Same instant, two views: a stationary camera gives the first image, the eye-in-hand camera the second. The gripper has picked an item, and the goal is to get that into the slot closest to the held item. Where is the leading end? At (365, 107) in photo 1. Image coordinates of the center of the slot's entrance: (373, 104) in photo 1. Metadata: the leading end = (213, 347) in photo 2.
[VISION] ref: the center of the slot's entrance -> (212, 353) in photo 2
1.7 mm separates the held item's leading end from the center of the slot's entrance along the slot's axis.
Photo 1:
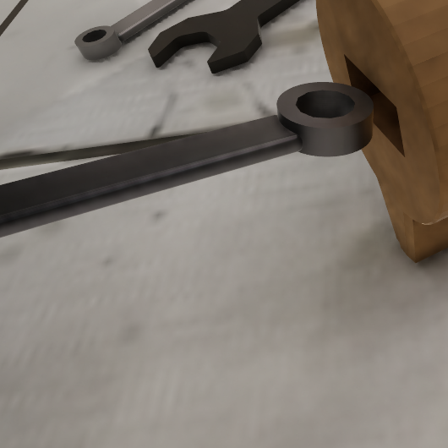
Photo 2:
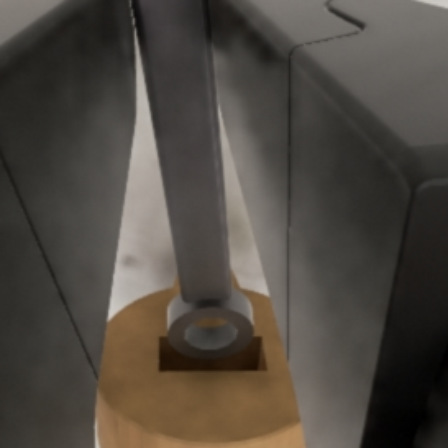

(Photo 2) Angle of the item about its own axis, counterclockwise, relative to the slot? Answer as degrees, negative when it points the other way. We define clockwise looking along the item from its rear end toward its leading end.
-1
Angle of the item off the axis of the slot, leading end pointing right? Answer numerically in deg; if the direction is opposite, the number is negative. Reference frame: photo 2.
7
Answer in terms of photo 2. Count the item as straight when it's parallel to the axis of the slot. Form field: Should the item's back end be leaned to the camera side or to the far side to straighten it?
The back end should be leaned 14° to the far side.
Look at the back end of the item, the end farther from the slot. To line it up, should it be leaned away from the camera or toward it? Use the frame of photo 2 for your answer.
Away
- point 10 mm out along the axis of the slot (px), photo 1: (327, 124)
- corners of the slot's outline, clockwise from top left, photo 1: (343, 53), (396, 107), (405, 157), (355, 102)
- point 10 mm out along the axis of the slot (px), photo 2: (214, 317)
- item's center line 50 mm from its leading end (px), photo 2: (187, 167)
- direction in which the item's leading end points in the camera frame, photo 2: [0.04, 0.61, 0.79]
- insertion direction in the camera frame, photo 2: [-0.08, 0.78, 0.63]
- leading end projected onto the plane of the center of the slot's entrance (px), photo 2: (213, 353)
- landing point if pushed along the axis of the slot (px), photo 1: (373, 104)
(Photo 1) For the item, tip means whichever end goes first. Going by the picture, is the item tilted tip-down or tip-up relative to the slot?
tip-down
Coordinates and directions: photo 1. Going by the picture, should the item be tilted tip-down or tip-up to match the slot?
tip-up
